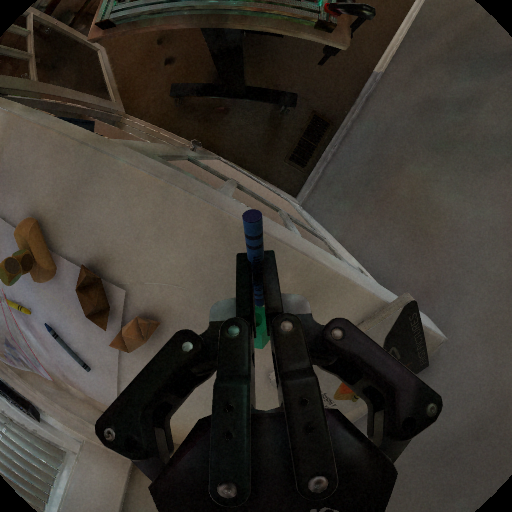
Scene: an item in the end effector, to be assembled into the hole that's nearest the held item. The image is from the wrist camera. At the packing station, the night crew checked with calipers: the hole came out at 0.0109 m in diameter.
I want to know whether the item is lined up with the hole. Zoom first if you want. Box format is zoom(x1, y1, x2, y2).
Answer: zoom(210, 270, 310, 370)
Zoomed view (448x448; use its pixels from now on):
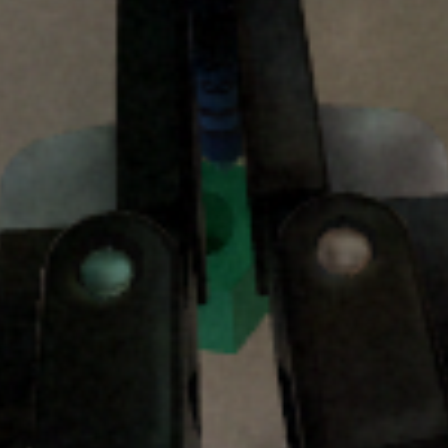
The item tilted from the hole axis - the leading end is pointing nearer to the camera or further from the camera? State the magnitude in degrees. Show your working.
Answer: If it were straight, the item would be seen about 23° from end-on
It's seen about 24° from end-on
Its back end leans 24 - 23 = 1° further from the camera, so its leading end points nearer to the camera
So: Nearer, 1°
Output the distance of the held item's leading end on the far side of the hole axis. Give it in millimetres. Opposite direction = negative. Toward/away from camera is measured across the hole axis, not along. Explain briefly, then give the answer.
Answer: Leading end at (225, 166), hole at (199, 223)
Gap along the axis ≈ 1.8 mm
Pushed straight in, it lands at (225, 170)
Its miss has a component of 49.8 px further from the camera
Scale that way ≈ 5.95 px/mm
Offset = 49.8 / 5.95 = 8.4 mm
So: 8.4
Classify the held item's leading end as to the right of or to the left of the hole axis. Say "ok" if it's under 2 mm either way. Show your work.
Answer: Leading end at (225, 166), hole at (199, 223)
Gap along the axis ≈ 1.8 mm
Pushed straight in, it lands at (225, 170)
Its miss has a component of 30.9 px to the right
Scale that way ≈ 6.44 px/mm
Offset = 30.9 / 6.44 = 4.8 mm
So: Right
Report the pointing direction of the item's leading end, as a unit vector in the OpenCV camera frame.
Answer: [0.05, 0.60, 0.80]
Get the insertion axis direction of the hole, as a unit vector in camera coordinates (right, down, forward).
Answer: [0.04, 0.58, 0.82]
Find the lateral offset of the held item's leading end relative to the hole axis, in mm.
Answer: 9.6 mm
